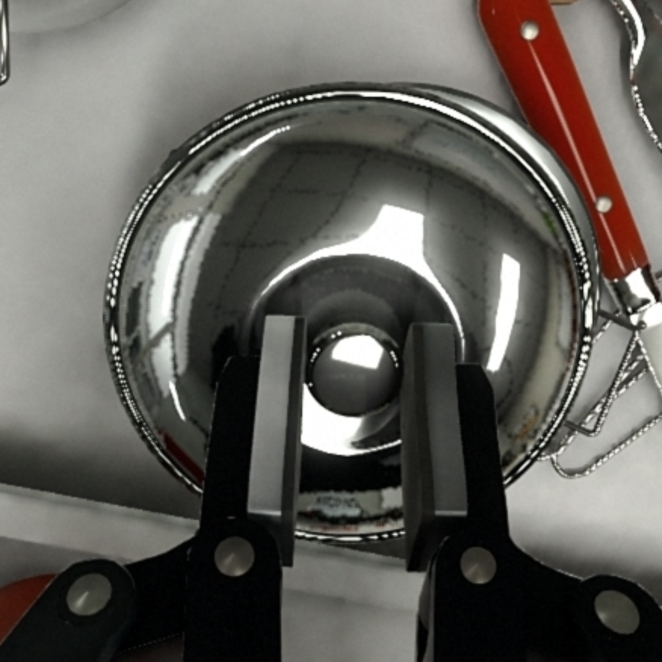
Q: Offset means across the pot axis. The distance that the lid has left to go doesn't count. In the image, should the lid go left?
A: No
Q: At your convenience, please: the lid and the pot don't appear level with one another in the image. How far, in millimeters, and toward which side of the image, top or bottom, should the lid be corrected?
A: Toward the top, 0.8 mm
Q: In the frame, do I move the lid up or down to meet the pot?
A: up
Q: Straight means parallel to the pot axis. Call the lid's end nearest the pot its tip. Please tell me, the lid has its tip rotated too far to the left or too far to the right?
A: Too far to the right.
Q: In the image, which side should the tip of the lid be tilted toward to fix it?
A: Left
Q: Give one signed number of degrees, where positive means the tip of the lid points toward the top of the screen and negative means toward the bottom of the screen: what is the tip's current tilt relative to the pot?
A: 9
